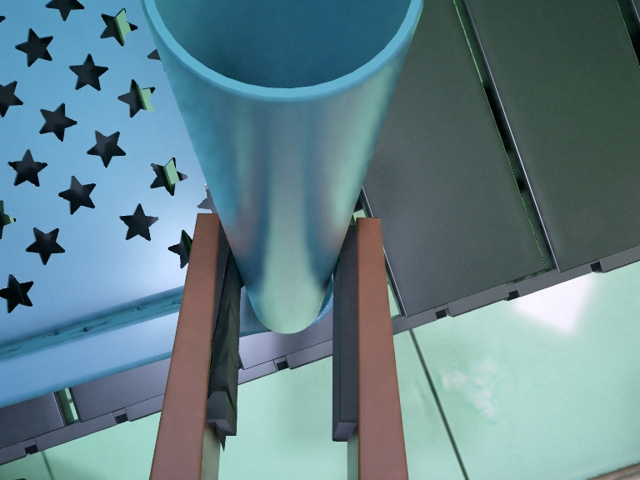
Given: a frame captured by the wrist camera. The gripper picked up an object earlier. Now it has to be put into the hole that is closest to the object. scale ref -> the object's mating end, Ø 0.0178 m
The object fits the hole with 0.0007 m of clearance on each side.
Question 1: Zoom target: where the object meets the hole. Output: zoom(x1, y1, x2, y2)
zoom(160, 200, 370, 410)
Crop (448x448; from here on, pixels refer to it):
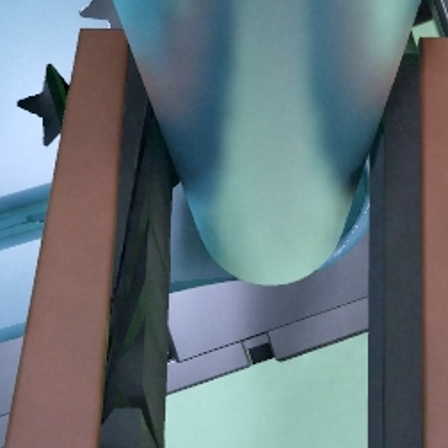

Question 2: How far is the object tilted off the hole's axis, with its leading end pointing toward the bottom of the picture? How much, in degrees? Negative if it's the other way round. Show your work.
Leading end at (271, 213)
50 mm back along its center line: (269, 104)
If it were straight, that would be at (270, 241)
The difference has a component of 136.5 px toward the top of the picture
At about 11.54 px/mm, that's 136.5 / 11.54 = 11.8 mm
Its tail end leans asin(11.8 / 50) = 14° that way, so its leading end points toward the bottom of the picture
So: +14

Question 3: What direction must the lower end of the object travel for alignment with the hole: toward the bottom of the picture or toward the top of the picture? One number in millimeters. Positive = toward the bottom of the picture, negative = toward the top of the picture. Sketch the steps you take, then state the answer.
Leading end at (271, 213), hole at (287, 182)
Gap along the axis ≈ 6.2 mm
Pushed straight in, it lands at (271, 211)
Its miss has a component of 28.8 px toward the bottom of the picture
Scale that way ≈ 8.1 px/mm
Offset = 28.8 / 8.1 = 3.6 mm
So: -3.6
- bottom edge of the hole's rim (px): (287, 261)
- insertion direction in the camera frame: [-0.05, 0.04, 1.00]
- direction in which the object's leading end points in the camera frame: [-0.04, 0.27, 0.96]
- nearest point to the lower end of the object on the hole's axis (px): (287, 183)
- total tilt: 14°
